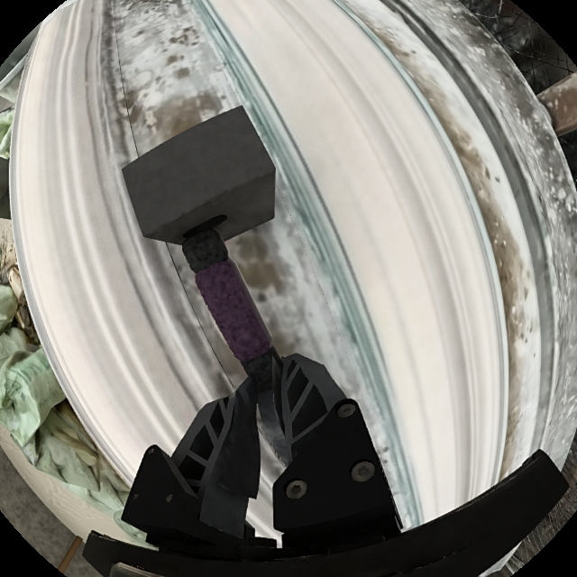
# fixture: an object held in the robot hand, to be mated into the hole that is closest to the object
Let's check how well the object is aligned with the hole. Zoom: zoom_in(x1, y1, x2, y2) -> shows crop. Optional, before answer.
zoom_in(80, 160, 300, 380)
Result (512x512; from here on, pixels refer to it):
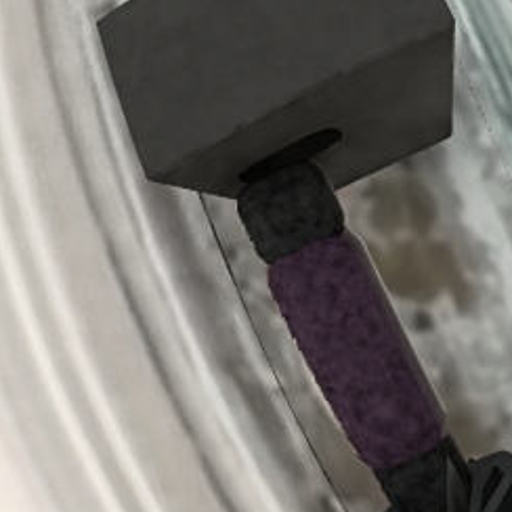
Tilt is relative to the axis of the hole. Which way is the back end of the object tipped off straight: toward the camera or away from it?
The back end is tipped away from the camera.
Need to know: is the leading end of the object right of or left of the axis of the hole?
left
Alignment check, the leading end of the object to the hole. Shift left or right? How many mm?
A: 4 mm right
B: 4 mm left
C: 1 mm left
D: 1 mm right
A
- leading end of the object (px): (272, 172)
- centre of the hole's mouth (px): (290, 156)
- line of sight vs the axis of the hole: 75°
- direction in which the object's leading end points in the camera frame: [-0.40, -0.89, -0.22]
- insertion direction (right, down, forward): [-0.42, -0.90, -0.10]
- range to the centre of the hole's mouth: 11.1 cm
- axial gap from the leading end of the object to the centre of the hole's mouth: 1 mm
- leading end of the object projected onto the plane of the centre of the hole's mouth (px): (270, 168)
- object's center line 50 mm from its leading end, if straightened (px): (386, 412)
